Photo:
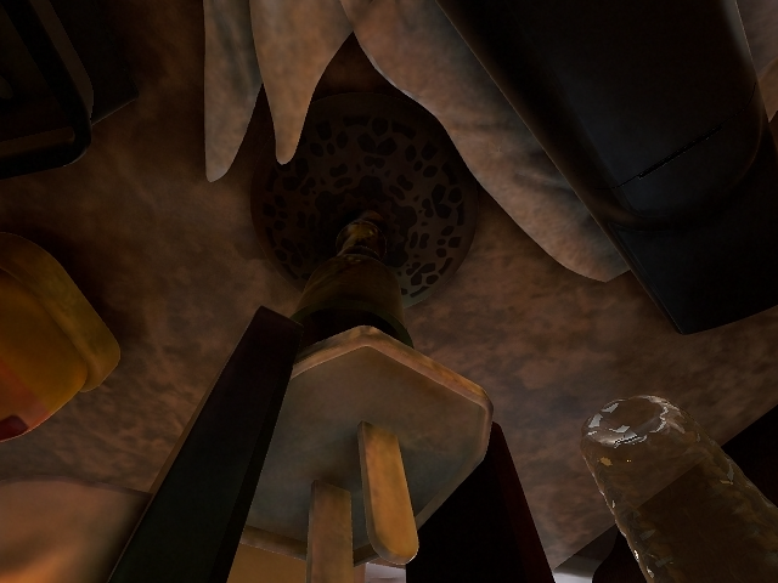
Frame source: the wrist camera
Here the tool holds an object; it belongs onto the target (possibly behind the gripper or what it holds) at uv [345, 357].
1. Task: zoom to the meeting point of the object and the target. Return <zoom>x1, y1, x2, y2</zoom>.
<zoom>130, 113, 600, 583</zoom>
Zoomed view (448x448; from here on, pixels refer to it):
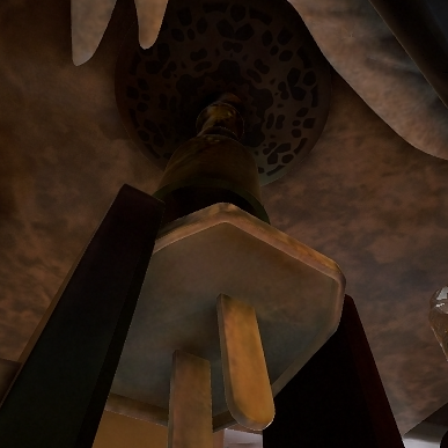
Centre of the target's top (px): (205, 233)

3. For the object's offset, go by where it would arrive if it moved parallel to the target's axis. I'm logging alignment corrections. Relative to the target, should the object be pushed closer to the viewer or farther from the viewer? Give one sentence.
It should be pushed farther from the viewer.

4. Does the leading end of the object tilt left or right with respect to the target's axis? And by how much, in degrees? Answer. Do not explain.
6° left

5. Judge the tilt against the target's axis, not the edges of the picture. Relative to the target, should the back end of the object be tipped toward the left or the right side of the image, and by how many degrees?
Toward the left side, 6 degrees
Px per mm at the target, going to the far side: 3.4
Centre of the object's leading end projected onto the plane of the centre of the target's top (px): (220, 227)

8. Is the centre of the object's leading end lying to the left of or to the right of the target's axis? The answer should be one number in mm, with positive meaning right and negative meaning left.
3.3
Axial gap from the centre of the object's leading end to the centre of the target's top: 23.7 mm
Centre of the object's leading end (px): (212, 324)

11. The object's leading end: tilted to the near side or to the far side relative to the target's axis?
Far side

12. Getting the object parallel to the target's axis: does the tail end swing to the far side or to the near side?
Far side
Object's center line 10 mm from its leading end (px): (215, 383)
